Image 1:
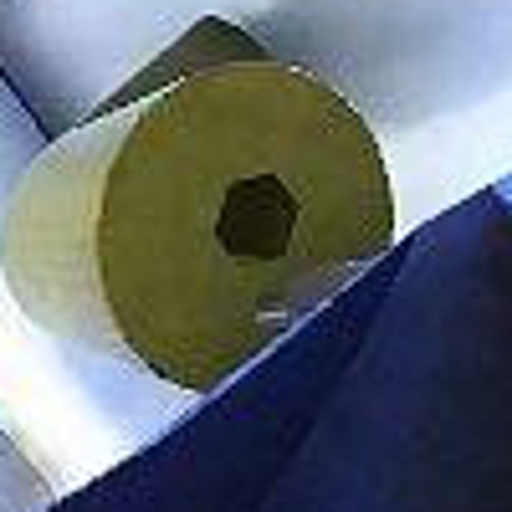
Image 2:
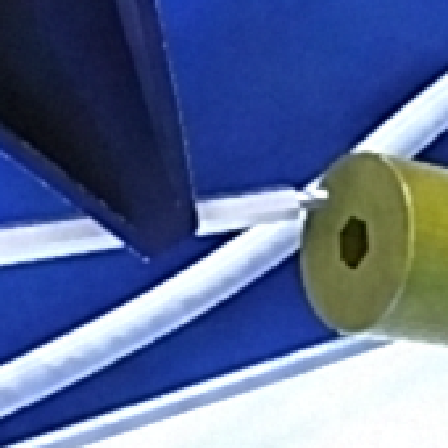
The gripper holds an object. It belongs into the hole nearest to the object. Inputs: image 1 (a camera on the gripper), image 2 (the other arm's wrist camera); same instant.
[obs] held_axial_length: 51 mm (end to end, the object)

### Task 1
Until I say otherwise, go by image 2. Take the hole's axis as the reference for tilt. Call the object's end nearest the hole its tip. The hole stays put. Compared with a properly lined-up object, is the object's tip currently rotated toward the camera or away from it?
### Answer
The tip is rotated 13° toward the camera.
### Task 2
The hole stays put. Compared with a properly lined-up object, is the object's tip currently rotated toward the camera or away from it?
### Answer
The tip is rotated 13° toward the camera.
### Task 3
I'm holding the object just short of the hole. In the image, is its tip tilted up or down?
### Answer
Up
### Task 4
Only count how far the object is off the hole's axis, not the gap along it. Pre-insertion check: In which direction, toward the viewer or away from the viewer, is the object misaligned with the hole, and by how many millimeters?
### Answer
Away from the viewer, 4.5 mm
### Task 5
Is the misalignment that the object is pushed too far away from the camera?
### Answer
Yes
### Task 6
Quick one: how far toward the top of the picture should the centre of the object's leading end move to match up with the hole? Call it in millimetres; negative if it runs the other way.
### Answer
-6.1
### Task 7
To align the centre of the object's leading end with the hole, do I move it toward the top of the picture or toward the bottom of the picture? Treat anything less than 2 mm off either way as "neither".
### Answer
down
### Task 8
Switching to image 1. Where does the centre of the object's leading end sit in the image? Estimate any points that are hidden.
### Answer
[265, 311]
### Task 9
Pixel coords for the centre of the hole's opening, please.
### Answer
[257, 219]
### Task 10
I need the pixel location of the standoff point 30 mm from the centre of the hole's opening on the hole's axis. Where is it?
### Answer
[412, 209]
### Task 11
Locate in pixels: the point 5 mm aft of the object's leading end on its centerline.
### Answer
[305, 304]
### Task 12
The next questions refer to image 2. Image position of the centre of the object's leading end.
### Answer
[326, 197]
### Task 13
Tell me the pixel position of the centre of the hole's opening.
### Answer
[353, 242]
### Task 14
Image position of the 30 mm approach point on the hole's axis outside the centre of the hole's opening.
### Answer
[168, 207]
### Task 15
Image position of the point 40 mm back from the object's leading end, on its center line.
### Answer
[49, 236]
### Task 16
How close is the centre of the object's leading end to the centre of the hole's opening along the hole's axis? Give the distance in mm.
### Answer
2.8 mm
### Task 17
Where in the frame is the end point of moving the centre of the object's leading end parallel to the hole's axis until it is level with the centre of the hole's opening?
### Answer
[342, 200]
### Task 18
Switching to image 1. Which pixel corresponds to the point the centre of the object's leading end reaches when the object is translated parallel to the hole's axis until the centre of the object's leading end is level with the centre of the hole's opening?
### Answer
[253, 310]
